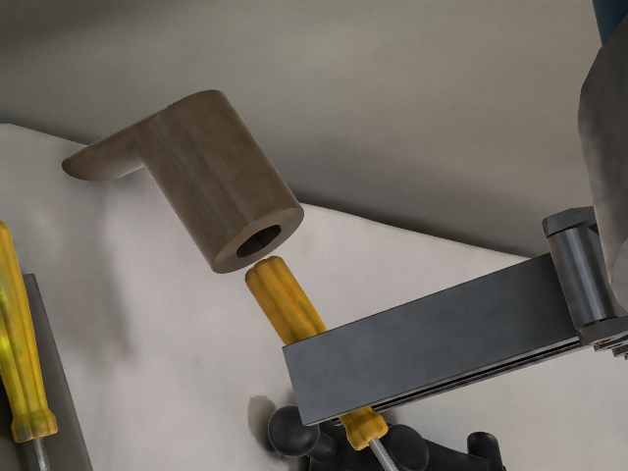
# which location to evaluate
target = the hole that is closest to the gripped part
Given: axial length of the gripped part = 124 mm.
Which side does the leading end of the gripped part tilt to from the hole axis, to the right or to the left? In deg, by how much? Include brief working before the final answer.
Leading end at (260, 265)
50 mm back along its center line: (356, 415)
If it were straight, that would be at (358, 413)
The difference has a component of 2.4 px to the left
At about 3.73 px/mm, that's 2.4 / 3.73 = 0.6 mm
Its back end leans asin(0.6 / 50) = 1° that way, so its leading end points to the right
Final answer: 1° right
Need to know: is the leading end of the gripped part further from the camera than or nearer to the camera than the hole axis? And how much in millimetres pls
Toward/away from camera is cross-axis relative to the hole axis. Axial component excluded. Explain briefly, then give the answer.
Leading end at (260, 265), hole at (258, 241)
Gap along the axis ≈ 5.8 mm
Pushed straight in, it lands at (249, 248)
Its miss has a component of 1.0 px further from the camera
Scale that way ≈ 1.1 px/mm
Offset = 1.0 / 1.1 = 0.9 mm
Final answer: 0.9 mm further
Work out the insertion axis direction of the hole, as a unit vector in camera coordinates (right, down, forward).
[-0.54, -0.79, 0.29]
